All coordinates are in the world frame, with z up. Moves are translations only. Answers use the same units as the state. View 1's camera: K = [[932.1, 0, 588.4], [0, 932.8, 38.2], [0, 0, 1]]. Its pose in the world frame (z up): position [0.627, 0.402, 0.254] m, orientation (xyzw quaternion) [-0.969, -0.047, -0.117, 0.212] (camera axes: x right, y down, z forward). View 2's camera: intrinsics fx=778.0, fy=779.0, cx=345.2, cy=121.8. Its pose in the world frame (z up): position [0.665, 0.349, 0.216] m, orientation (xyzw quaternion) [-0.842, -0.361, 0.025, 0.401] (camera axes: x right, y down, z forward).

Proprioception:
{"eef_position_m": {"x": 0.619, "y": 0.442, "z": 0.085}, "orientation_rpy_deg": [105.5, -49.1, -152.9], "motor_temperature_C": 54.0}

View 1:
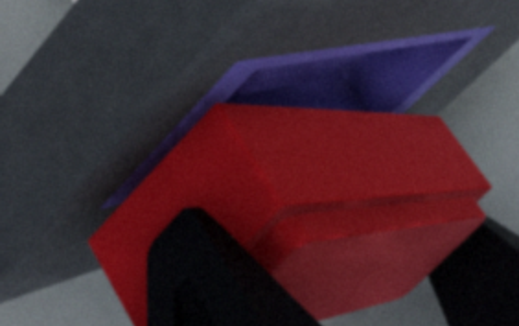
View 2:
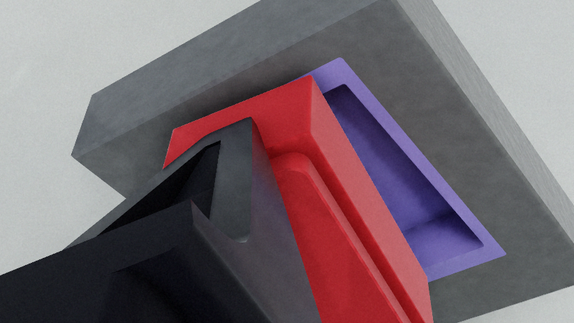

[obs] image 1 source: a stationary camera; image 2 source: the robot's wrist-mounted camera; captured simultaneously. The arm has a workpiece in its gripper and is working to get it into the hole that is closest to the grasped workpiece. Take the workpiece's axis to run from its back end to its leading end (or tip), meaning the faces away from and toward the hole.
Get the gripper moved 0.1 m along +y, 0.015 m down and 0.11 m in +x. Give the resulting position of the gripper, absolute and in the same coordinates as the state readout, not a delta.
{"x": 0.729, "y": 0.542, "z": 0.070}
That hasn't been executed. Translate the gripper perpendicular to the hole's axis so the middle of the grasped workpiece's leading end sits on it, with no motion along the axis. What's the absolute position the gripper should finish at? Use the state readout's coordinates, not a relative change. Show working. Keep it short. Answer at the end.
Now at {"x": 0.619, "y": 0.442, "z": 0.085}
Move by {"x": 0.010, "y": 0.008, "z": -0.003}
x: 0.619 + 0.010 = 0.629
y: 0.442 + 0.008 = 0.450
z: 0.085 - 0.003 = 0.082
Answer: {"x": 0.629, "y": 0.450, "z": 0.082}
